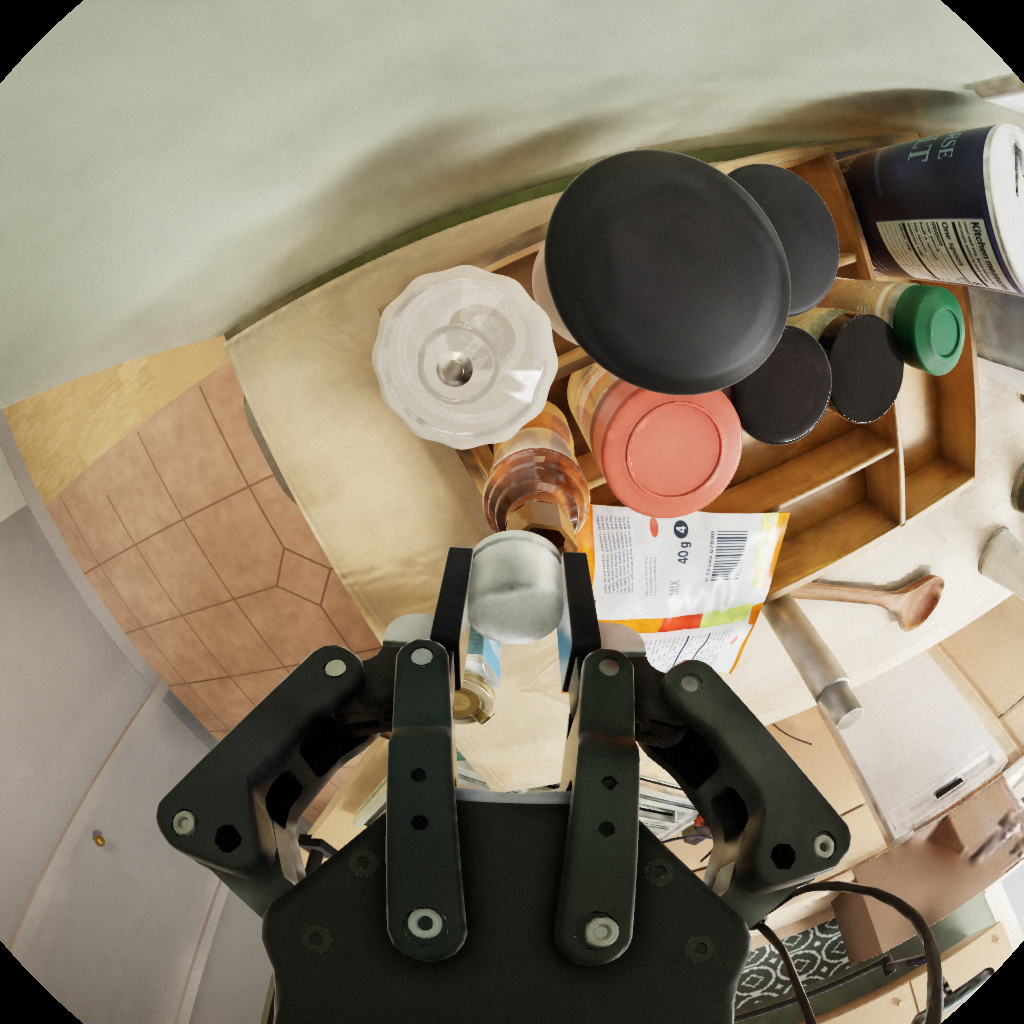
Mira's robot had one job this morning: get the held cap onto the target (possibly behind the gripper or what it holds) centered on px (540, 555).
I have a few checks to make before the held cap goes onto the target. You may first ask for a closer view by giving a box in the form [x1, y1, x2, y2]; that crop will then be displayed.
[400, 480, 600, 680]
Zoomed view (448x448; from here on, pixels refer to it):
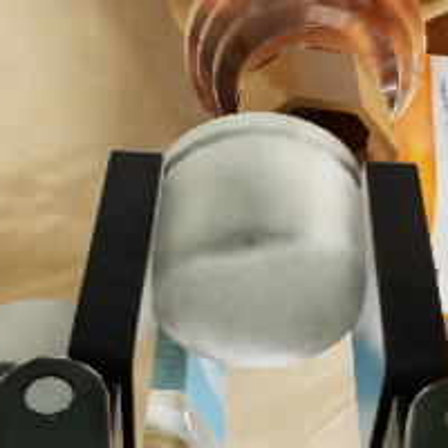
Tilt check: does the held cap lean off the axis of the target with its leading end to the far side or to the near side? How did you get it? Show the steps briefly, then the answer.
If it were straight, the held cap would be seen about 33° from end-on
It's seen about 41° from end-on
Its rear end leans 41 - 33 = 8° to the far side, so its leading end points to the near side
Answer: Near side
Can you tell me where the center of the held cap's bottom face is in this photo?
(258, 197)
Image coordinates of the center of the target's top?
(314, 170)
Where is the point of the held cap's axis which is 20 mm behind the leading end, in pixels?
(257, 303)
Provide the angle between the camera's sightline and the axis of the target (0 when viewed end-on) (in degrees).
32 deg
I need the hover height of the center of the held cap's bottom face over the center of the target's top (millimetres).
6.0 mm
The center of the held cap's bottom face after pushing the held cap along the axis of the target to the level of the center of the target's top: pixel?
(259, 174)
